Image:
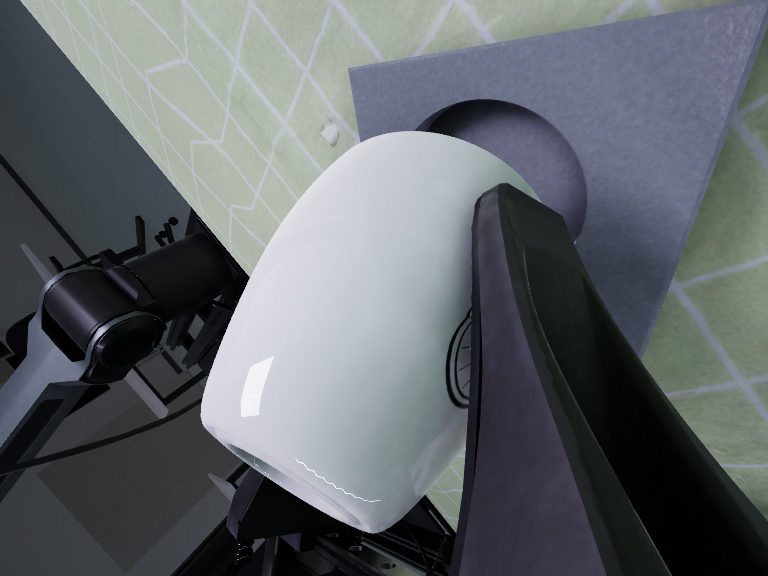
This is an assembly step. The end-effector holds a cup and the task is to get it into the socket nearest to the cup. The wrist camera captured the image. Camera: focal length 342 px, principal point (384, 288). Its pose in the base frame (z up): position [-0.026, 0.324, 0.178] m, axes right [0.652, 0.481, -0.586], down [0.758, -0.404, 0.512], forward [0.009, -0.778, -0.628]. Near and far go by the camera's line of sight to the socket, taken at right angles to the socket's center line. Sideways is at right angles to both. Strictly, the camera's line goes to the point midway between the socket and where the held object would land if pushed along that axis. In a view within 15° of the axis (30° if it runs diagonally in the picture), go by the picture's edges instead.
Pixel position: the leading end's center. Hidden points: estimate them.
(425, 247)

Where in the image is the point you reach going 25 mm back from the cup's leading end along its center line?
(393, 300)

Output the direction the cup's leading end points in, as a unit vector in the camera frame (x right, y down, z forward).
[0.44, -0.67, 0.59]

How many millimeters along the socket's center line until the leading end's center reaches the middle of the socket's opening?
40.3 mm

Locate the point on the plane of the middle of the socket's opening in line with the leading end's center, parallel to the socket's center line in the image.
(477, 203)

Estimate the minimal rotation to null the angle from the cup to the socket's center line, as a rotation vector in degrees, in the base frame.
[-1, -13, 0]

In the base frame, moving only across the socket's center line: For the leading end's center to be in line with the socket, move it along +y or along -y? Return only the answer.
-y

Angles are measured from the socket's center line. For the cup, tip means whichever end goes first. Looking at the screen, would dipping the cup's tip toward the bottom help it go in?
Yes

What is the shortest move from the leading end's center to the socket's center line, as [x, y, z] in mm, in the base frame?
[0.3, -0.9, 0.0]
